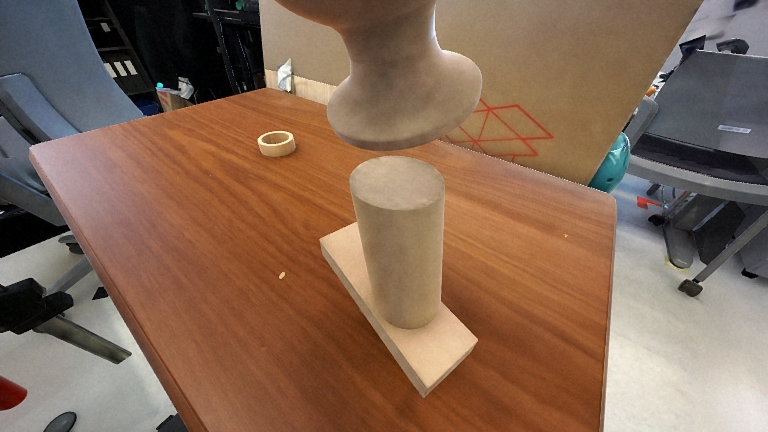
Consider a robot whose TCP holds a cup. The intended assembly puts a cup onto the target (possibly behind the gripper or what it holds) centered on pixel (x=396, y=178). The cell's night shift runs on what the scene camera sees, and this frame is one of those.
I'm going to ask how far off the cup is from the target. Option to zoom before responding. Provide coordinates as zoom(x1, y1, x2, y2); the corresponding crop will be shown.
zoom(260, 0, 580, 320)
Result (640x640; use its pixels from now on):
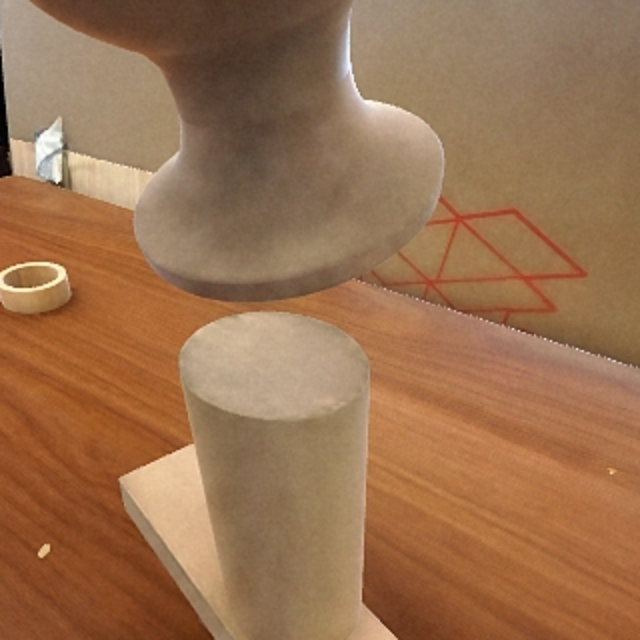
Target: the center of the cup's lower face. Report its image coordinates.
[283, 206]
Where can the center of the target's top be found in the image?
[273, 357]
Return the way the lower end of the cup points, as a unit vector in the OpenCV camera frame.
[0.23, 0.57, 0.79]
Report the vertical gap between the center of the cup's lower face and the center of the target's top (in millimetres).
22.4
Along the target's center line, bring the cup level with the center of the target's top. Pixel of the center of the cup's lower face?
[274, 344]
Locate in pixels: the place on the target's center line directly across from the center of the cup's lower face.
[283, 216]
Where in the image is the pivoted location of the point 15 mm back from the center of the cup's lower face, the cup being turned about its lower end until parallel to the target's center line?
[292, 74]
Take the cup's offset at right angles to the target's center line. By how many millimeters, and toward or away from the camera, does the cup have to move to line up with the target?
3.9 mm toward the camera.
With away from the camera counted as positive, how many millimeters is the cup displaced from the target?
3.9 mm
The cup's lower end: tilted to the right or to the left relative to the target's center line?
right
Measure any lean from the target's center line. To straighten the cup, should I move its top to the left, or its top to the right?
Top to the right
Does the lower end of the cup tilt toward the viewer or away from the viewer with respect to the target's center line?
away
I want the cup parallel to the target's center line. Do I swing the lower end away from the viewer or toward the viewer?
toward
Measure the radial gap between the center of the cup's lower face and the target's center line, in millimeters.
3.9
